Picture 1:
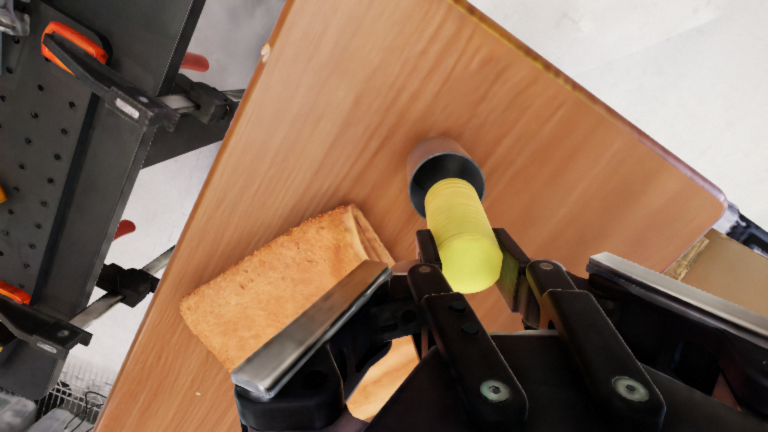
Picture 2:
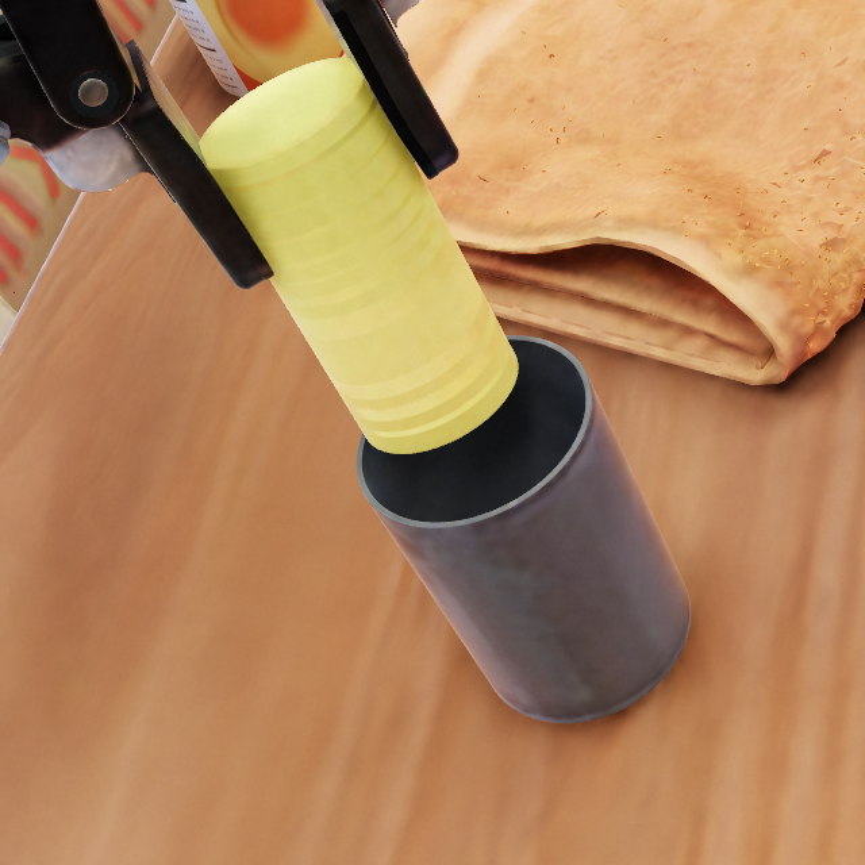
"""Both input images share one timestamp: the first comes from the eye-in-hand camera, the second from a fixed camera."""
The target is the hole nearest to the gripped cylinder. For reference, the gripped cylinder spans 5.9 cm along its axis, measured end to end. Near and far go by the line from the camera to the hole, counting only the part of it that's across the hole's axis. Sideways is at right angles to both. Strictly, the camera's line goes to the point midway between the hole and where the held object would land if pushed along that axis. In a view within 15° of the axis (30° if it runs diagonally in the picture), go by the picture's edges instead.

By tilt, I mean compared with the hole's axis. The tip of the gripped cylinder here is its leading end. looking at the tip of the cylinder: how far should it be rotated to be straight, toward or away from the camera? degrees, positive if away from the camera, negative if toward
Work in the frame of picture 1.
+8°
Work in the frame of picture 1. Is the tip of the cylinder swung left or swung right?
It's swung right.
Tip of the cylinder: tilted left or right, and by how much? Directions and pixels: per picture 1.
Right by 4°
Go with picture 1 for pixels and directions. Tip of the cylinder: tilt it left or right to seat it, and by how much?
Left by 4°
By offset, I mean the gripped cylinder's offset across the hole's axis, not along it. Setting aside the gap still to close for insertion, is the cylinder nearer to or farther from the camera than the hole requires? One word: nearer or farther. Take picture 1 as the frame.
farther
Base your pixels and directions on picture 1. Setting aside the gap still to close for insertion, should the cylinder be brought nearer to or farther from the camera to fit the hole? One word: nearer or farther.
nearer
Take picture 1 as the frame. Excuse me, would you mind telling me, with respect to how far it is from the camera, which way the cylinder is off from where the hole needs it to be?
Too far from the camera
